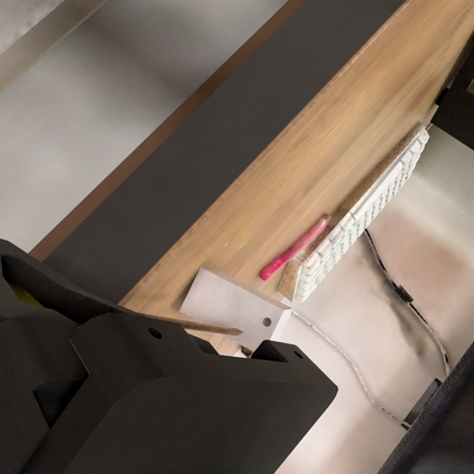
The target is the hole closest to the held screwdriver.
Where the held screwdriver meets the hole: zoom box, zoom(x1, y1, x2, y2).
zoom(200, 270, 300, 370)
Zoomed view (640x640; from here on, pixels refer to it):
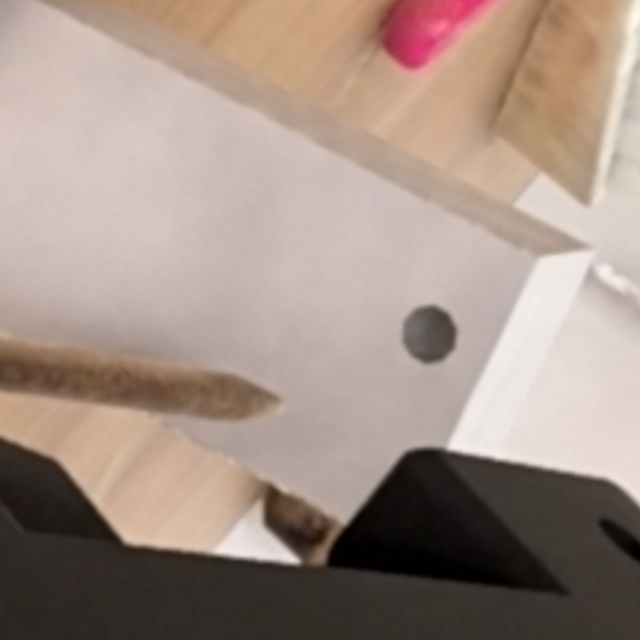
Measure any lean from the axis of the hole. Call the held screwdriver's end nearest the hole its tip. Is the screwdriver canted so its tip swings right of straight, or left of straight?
Right
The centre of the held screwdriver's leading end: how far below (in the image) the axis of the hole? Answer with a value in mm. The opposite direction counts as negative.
5.2
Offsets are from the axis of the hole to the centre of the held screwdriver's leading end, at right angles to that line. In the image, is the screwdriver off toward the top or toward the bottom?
Bottom
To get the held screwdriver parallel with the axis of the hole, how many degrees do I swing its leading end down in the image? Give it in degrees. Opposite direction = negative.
-8
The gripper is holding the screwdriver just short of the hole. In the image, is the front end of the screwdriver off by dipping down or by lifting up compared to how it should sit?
down
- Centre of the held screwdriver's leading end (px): (278, 405)
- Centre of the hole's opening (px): (429, 334)
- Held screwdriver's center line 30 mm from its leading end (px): (85, 374)
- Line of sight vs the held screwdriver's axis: 31°
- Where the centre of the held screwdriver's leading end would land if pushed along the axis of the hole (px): (332, 388)
